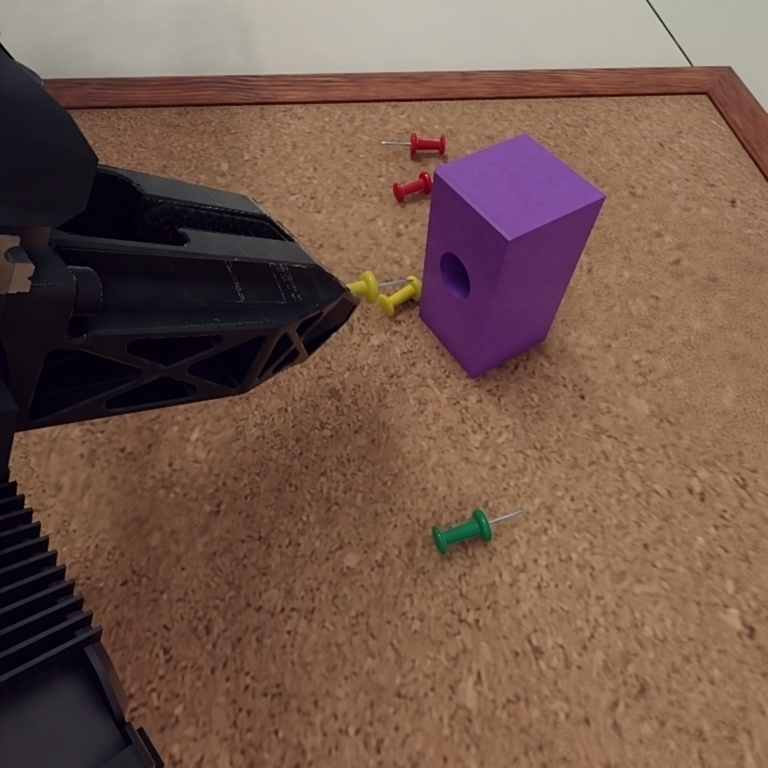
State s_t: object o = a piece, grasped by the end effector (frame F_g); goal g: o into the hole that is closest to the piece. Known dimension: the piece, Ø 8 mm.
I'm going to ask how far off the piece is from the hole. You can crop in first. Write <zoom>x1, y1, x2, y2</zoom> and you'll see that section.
<zoom>300, 170, 510, 380</zoom>
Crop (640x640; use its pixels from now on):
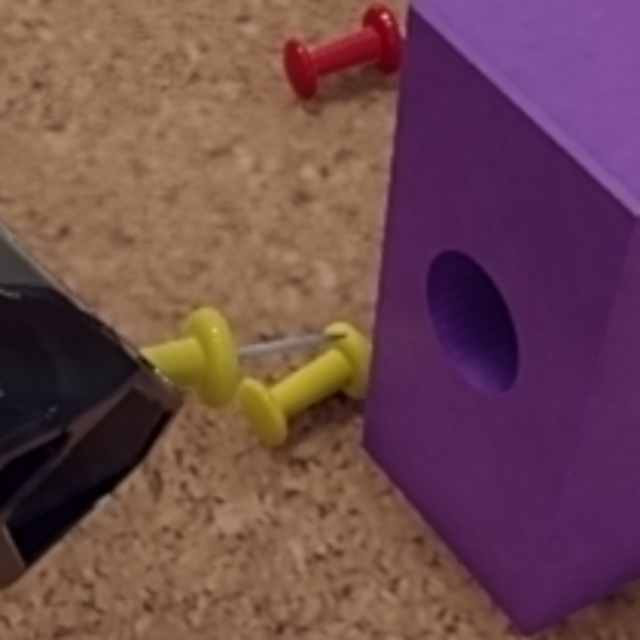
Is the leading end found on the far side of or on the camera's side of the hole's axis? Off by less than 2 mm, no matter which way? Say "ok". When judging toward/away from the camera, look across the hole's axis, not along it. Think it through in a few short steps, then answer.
Leading end at (349, 334), hole at (471, 323)
Gap along the axis ≈ 8.6 mm
Pushed straight in, it lands at (436, 294)
Its miss has a component of 21.3 px away from the camera
Scale that way ≈ 5.99 px/mm
Offset = 21.3 / 5.99 = 3.6 mm
Answer: far side
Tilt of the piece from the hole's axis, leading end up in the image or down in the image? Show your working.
Leading end at (349, 334)
10 mm back along its center line: (235, 355)
If it were straight, that would be at (244, 382)
The difference has a component of 28.2 px up in the image
At about 12.8 px/mm, that's 28.2 / 12.8 = 2.2 mm
Its tail end leans asin(2.2 / 10) = 13° that way, so its leading end points down in the image
Answer: down
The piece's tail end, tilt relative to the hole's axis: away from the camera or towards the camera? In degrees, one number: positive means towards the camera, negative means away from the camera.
0
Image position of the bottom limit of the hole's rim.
(501, 394)
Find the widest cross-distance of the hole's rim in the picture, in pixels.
154
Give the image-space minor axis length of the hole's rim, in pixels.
76
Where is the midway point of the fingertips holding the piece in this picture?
(114, 375)
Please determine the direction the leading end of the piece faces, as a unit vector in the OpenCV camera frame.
[0.92, -0.23, 0.32]
